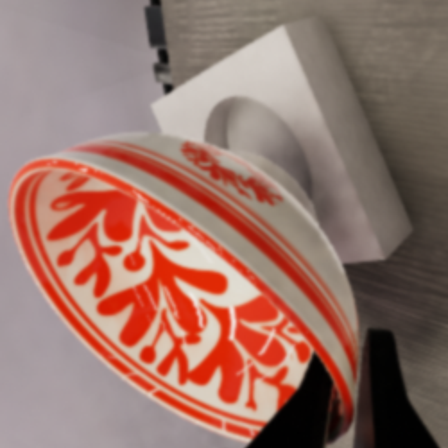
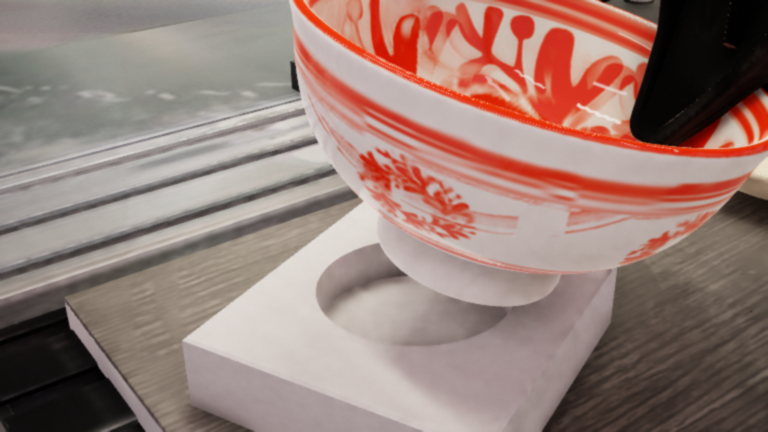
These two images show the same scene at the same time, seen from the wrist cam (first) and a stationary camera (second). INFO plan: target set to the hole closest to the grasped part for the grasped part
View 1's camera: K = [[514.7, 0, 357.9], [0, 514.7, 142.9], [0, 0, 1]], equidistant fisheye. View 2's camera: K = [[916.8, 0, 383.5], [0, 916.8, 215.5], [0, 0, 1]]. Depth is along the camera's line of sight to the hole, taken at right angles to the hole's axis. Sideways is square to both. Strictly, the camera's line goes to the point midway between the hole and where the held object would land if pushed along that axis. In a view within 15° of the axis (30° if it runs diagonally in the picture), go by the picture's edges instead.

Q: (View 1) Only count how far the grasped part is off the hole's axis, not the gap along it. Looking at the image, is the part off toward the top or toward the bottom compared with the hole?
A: It's off toward the bottom of the image.

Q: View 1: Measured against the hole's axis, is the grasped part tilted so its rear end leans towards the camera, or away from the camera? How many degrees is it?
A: towards, 4 degrees

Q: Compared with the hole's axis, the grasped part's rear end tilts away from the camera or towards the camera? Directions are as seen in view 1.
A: towards

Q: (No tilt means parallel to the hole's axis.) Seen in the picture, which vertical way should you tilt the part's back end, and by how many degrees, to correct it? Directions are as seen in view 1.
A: Up, 14°

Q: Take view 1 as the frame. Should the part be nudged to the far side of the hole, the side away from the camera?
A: Yes
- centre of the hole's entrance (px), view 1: (253, 166)
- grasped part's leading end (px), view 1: (255, 207)
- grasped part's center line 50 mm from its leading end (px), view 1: (174, 311)
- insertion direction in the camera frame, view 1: [0.53, -0.35, 0.77]
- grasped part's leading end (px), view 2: (465, 253)
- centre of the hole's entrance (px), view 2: (415, 287)
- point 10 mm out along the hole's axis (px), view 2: (415, 255)
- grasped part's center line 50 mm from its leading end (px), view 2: (524, 76)
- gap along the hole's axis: 11 mm
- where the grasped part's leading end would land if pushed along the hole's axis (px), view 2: (464, 290)
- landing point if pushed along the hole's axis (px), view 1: (276, 194)
